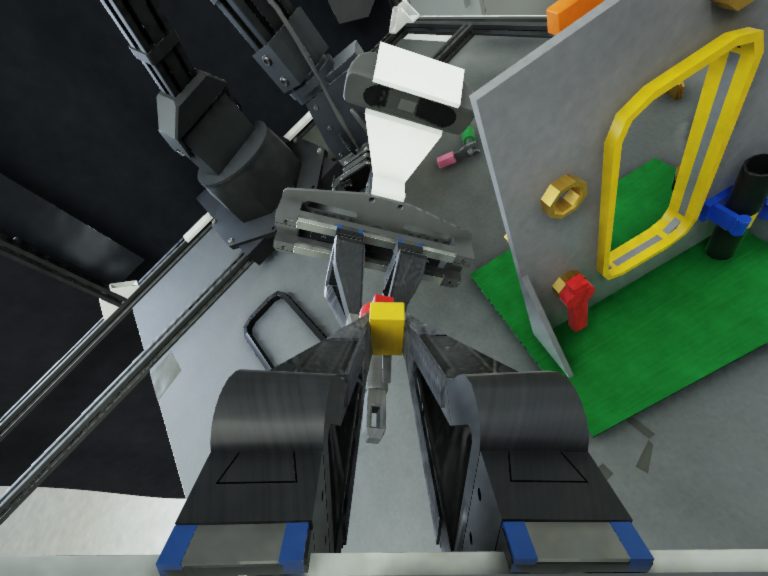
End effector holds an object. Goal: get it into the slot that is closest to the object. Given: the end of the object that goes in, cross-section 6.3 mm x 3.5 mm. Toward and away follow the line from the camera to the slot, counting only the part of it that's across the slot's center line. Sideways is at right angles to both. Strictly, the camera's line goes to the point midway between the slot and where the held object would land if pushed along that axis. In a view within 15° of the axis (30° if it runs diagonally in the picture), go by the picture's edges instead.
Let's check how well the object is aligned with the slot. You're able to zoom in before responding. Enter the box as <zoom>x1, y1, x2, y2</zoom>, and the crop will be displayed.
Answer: <zoom>340, 330, 460, 450</zoom>
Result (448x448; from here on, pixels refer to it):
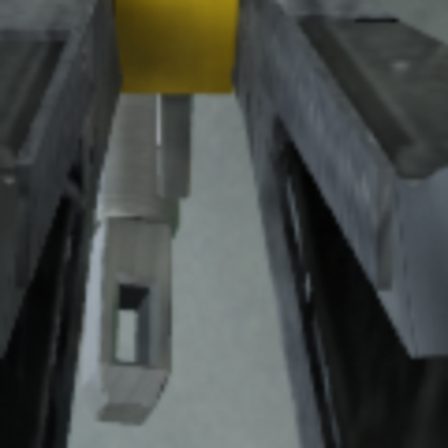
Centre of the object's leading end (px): x=174, y=185
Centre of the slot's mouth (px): x=136, y=320
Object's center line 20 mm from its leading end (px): x=175, y=93
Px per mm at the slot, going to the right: 8.4
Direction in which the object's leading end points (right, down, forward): [0.00, 0.68, 0.73]
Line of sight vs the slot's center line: 27°
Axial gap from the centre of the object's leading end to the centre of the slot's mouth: 16.1 mm
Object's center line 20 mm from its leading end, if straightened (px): x=225, y=95
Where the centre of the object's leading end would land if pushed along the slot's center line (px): x=139, y=247
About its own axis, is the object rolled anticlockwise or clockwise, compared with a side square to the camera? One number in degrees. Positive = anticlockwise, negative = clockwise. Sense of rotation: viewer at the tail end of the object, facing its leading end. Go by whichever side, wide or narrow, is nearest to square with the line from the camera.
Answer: 0
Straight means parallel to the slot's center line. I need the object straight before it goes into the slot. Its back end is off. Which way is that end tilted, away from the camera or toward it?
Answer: Toward the camera.
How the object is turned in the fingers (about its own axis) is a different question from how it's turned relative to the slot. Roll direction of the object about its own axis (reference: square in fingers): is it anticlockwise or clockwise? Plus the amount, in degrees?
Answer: 1° clockwise
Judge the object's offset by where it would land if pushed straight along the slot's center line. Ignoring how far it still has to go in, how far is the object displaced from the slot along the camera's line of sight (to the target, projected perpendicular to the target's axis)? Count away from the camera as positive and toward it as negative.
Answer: +8.5 mm
